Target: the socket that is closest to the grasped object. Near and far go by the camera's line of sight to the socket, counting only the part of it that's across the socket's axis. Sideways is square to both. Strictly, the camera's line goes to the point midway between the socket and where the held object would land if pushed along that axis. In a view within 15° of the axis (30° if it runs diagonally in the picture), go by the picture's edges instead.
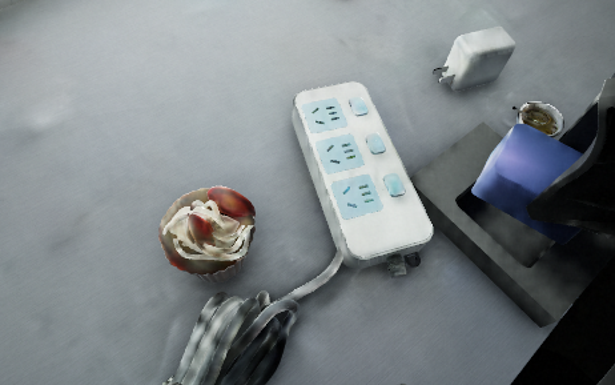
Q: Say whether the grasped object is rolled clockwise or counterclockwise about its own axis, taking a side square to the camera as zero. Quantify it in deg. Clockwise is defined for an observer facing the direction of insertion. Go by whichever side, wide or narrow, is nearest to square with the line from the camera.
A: Counterclockwise, 14°
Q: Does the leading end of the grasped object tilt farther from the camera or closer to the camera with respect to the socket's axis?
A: Closer
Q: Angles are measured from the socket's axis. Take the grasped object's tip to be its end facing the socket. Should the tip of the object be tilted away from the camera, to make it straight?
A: Yes
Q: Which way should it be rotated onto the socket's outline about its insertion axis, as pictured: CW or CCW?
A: CW
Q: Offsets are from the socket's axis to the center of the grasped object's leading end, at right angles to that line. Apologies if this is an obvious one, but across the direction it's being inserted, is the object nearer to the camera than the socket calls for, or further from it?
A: further
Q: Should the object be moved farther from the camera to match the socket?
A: No
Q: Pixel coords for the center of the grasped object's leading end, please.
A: (526, 194)
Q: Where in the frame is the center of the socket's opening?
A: (511, 213)
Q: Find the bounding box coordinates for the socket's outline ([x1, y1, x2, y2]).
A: [451, 162, 571, 271]
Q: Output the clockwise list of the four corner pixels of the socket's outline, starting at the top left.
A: (451, 200), (496, 162), (571, 225), (527, 271)
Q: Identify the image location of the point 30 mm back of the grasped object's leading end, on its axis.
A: (548, 171)
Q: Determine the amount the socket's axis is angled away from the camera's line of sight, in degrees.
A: 37°
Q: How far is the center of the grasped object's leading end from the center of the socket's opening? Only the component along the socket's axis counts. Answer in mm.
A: 23.3 mm
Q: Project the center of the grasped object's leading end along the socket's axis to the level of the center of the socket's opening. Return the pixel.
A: (512, 207)
